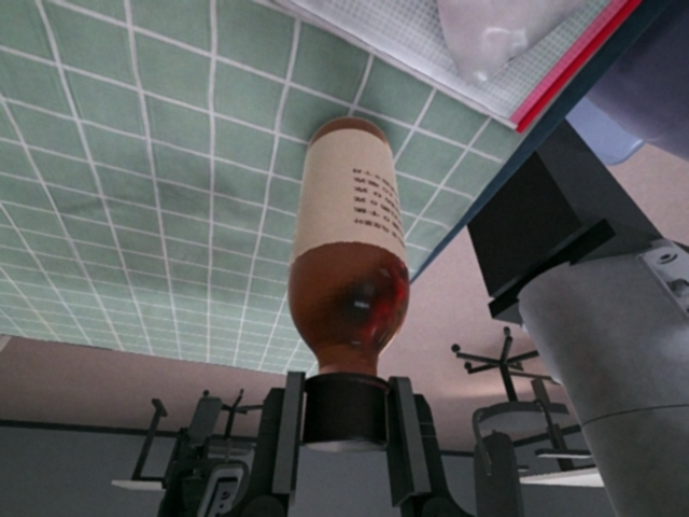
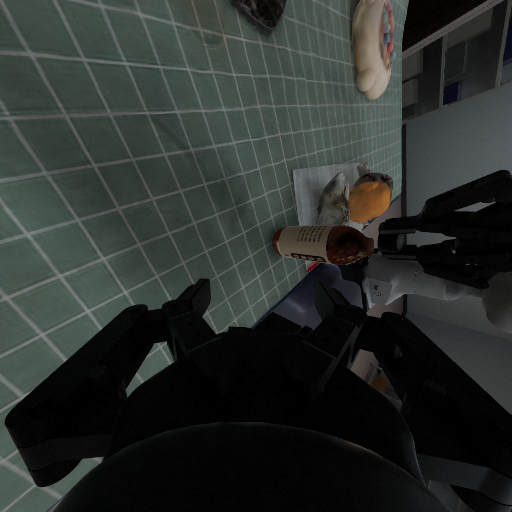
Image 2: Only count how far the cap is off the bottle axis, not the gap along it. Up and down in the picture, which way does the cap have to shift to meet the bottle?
Down
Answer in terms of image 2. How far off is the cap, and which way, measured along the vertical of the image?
11 mm toward the top
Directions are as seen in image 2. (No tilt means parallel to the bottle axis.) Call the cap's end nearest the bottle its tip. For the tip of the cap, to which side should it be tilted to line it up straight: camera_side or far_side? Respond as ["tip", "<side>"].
["tip", "camera_side"]
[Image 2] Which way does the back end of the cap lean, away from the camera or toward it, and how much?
Toward the camera, 2 degrees.
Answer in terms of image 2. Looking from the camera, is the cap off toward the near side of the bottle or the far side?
Far side
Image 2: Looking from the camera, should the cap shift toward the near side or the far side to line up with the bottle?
Near side
